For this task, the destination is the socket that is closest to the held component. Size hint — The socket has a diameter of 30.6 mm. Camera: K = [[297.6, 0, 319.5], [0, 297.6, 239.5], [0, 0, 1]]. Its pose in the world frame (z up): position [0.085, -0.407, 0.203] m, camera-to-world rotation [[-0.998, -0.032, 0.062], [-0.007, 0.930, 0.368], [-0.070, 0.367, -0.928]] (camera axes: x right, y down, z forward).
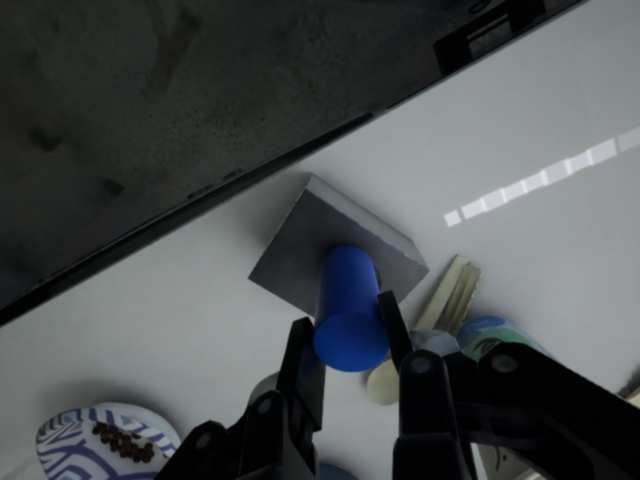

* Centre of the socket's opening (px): x=355, y=283
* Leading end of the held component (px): x=347, y=269
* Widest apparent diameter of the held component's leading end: 53 px
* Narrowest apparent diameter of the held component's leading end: 46 px
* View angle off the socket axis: 30°
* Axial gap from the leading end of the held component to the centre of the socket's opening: 4 mm
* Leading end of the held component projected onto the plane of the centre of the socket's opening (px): x=346, y=266
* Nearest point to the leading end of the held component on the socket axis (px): x=355, y=286
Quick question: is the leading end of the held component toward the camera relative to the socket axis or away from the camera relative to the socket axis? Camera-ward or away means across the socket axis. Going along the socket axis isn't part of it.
Toward
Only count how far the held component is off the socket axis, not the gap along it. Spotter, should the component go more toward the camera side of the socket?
No
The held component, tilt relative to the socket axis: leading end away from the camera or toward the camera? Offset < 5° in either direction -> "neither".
neither
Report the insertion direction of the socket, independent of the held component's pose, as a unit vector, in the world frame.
[0.00, 0.00, -1.00]
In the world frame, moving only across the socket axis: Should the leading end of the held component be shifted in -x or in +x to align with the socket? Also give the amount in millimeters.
6 mm -x
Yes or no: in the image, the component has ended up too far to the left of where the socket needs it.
Yes
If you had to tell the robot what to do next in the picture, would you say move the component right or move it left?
I'd say move it right.
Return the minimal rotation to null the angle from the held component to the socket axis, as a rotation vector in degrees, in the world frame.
[1, 1, 0]
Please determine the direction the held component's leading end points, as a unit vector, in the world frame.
[0.01, -0.02, -1.00]
